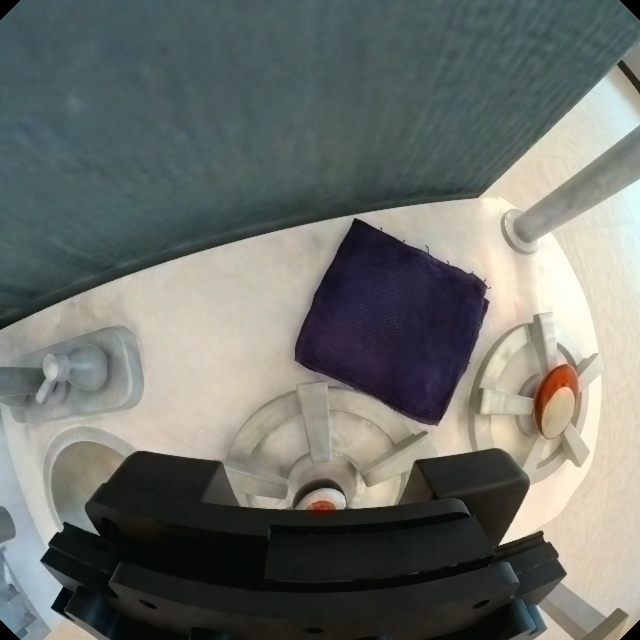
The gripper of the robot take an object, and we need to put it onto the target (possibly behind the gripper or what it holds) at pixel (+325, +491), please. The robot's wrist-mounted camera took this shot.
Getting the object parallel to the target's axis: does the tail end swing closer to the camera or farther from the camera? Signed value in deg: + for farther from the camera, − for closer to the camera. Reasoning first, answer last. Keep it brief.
If it were straight, the object would be seen about 27° from end-on
It's seen about 18° from end-on
Its tail end leans 27 - 18 = 9° closer to the camera, so its leading end points farther from the camera
Answer: 9
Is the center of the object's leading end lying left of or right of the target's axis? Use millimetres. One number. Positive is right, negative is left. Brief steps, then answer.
Leading end at (317, 503), target at (325, 491)
Gap along the axis ≈ 10.3 mm
Pushed straight on, it lands at (316, 495)
Its miss has a component of 9.3 px left
Scale that way ≈ 1.63 px/mm
Offset = 9.3 / 1.63 = 5.7 mm
Answer: -5.7
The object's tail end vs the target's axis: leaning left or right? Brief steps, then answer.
Leading end at (317, 503)
10 mm back along its center line: (319, 508)
If it were straight, that would be at (317, 510)
The difference has a component of 1.4 px right
At about 1.82 px/mm, that's 1.4 / 1.82 = 0.8 mm
Its tail end leans asin(0.8 / 10) = 5° that way, so its leading end points left
Answer: Right
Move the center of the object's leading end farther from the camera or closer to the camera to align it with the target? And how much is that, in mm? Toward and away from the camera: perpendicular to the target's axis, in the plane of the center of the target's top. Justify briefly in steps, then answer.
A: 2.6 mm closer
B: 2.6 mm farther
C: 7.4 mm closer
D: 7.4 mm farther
Leading end at (317, 503), target at (325, 491)
Gap along the axis ≈ 10.3 mm
Pushed straight on, it lands at (316, 495)
Its miss has a component of 3.7 px farther from the camera
Scale that way ≈ 1.4 px/mm
Offset = 3.7 / 1.4 = 2.6 mm
Answer: A
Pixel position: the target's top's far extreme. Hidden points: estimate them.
(328, 515)
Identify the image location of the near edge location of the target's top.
(323, 465)
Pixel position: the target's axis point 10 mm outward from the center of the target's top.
(326, 498)
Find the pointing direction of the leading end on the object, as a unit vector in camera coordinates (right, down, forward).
[-0.10, 0.30, 0.95]
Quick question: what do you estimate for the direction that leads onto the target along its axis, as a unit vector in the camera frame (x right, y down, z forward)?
[-0.04, 0.13, 0.99]
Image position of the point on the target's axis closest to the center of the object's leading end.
(326, 498)
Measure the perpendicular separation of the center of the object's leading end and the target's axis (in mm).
6.3
